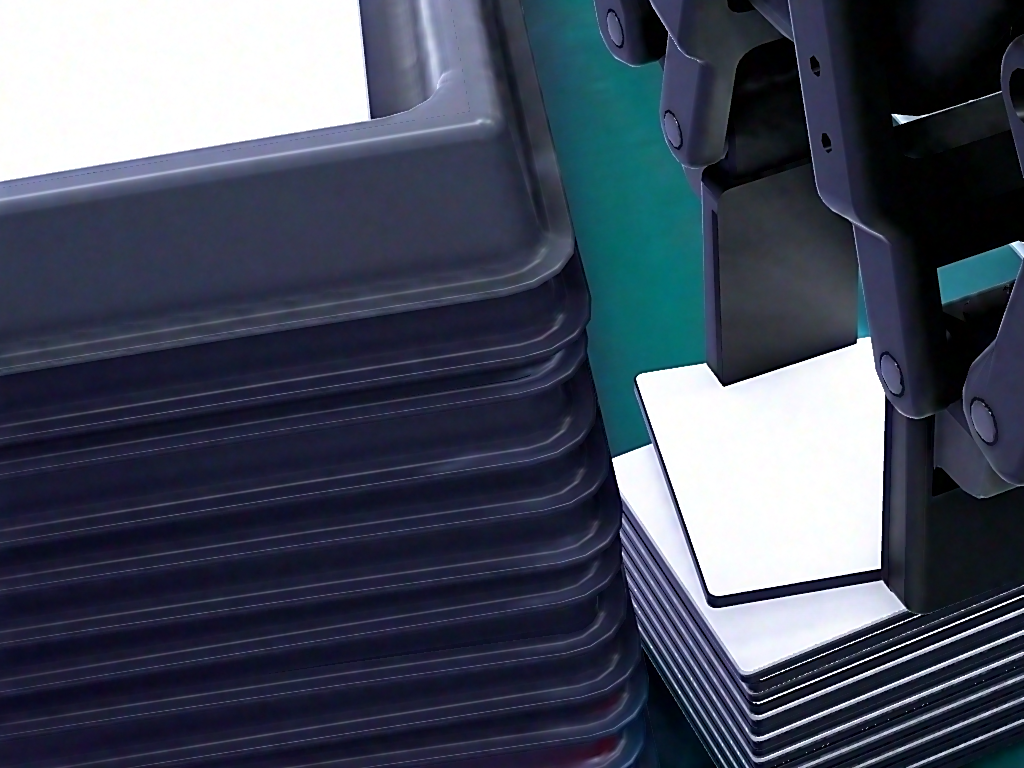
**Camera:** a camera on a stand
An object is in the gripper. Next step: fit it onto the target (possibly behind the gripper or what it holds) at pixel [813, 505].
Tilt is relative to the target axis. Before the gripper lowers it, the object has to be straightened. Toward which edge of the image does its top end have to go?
Left
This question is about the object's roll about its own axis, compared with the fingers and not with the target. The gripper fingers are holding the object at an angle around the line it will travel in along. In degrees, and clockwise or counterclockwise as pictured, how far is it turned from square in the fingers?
13 degrees, clockwise
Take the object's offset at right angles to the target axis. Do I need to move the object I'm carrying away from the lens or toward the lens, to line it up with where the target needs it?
I need to move it toward the lens.
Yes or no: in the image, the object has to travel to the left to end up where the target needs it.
Yes
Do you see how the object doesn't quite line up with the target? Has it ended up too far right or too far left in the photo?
It's ended up too far right.
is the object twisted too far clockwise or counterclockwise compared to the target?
clockwise
